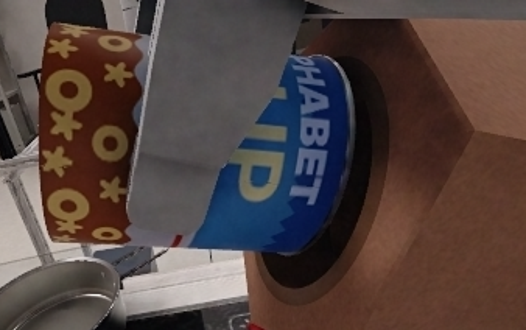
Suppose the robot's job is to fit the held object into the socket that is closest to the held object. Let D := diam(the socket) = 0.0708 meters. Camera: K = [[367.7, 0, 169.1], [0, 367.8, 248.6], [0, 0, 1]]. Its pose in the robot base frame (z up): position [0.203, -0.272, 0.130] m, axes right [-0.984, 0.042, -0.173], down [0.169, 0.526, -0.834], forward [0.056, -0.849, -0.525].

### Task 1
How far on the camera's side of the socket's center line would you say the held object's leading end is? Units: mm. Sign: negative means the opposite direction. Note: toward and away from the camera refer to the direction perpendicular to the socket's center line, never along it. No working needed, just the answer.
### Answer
-2.5
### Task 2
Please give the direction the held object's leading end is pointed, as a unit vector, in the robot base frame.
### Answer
[-0.95, -0.07, -0.29]
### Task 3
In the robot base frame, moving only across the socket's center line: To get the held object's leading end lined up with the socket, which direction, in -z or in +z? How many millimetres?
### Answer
-z, 6.9 mm
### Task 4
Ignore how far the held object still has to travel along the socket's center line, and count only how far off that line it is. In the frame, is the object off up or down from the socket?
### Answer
up
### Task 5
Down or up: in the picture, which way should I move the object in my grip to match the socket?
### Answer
down
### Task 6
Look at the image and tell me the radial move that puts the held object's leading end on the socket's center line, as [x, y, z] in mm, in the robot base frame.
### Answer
[2.3, 4.8, -6.9]
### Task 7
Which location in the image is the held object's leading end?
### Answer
x=294, y=161
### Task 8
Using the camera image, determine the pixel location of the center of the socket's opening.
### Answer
x=299, y=187
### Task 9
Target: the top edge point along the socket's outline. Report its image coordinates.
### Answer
x=325, y=78
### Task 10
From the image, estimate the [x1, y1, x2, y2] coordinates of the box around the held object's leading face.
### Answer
[257, 55, 356, 255]
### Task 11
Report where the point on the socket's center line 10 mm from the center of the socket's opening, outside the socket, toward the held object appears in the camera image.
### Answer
x=272, y=183
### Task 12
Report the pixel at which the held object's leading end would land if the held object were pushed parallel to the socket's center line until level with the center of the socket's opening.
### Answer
x=301, y=162
